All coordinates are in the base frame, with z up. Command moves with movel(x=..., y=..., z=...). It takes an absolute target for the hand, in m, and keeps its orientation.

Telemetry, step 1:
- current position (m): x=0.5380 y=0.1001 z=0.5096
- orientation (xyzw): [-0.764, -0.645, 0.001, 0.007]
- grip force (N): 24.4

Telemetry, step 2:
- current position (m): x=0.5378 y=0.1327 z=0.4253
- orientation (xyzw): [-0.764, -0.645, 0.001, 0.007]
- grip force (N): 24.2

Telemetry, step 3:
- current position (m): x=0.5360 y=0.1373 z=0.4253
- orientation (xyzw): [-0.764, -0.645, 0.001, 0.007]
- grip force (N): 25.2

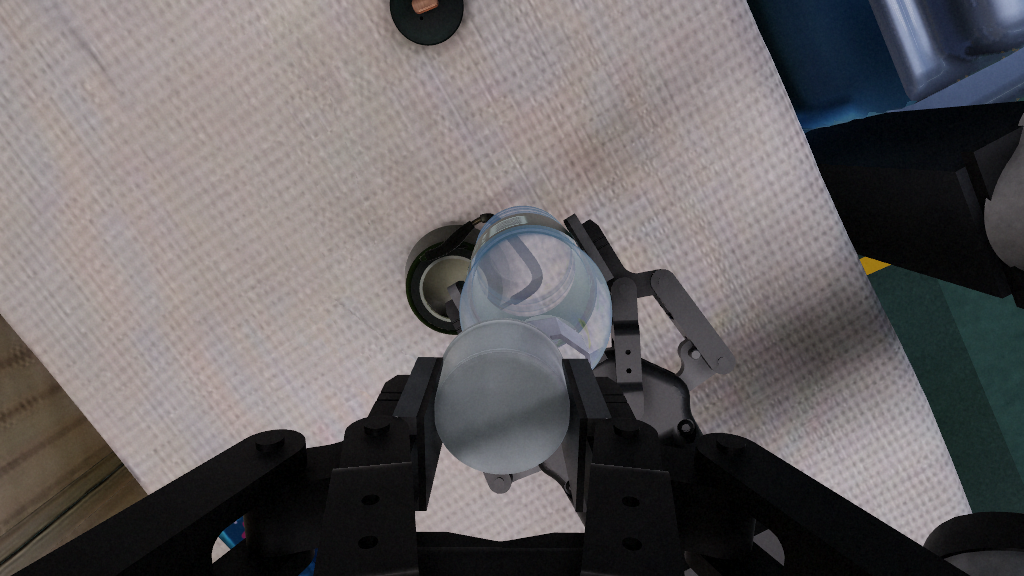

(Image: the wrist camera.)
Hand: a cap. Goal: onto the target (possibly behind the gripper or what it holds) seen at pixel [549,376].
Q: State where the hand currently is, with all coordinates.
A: x=0.5360 y=0.1373 z=0.4253
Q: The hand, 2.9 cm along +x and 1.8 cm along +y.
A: movel(x=0.5650, y=0.1553, z=0.4253)
